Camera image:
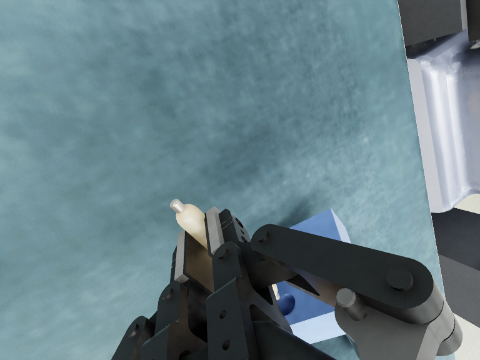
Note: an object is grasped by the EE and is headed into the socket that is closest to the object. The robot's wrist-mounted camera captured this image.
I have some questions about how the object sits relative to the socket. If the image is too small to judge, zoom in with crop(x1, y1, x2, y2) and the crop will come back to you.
crop(230, 240, 330, 340)
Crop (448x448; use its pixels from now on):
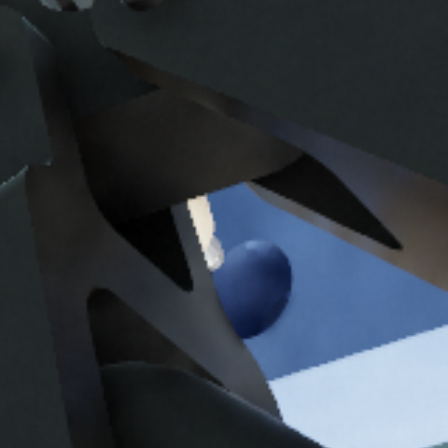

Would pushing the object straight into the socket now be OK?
Yes. It's lined up and straight, so slide it straight in.

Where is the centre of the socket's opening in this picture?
(248, 288)

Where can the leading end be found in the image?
(215, 260)

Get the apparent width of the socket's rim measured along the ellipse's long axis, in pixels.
105 px

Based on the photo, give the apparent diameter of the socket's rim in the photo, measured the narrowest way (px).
80 px

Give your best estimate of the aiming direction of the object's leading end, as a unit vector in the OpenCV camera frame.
[0.60, 0.68, 0.43]

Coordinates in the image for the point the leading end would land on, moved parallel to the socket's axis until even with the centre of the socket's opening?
(249, 291)
